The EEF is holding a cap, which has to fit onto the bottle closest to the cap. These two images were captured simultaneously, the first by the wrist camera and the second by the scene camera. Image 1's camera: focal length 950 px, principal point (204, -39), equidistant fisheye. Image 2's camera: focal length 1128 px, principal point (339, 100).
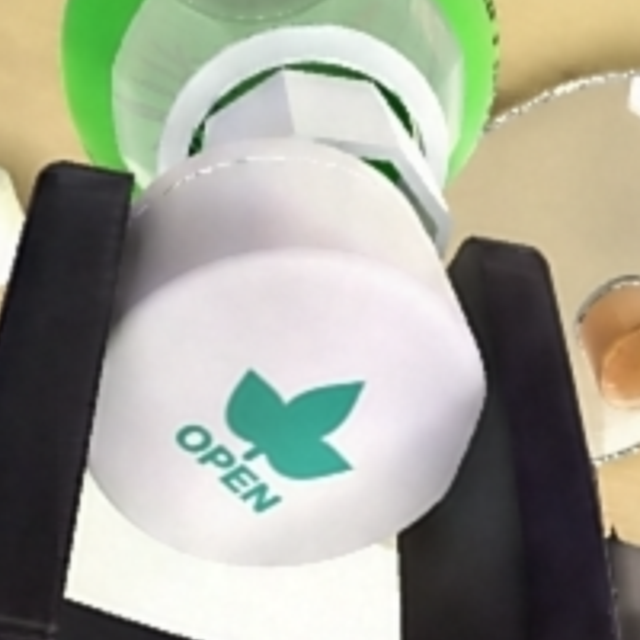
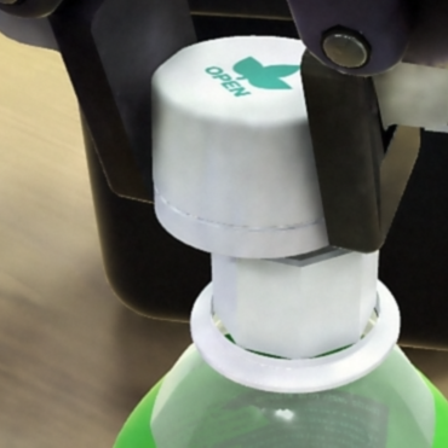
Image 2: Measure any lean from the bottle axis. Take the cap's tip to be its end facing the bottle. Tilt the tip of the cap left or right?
Right
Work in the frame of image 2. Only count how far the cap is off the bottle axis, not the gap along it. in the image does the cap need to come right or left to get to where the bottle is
right
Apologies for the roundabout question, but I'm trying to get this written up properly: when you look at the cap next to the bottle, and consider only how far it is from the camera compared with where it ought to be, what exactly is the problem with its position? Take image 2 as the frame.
It's too close to the camera
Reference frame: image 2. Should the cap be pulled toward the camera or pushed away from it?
pushed
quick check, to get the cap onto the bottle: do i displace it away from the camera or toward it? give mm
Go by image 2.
away from the camera, 1.1 mm
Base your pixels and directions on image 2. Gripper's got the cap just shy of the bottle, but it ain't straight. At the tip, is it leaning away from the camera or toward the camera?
Toward
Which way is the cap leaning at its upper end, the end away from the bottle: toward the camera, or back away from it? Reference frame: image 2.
Back away from it
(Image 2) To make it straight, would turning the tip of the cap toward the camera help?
No
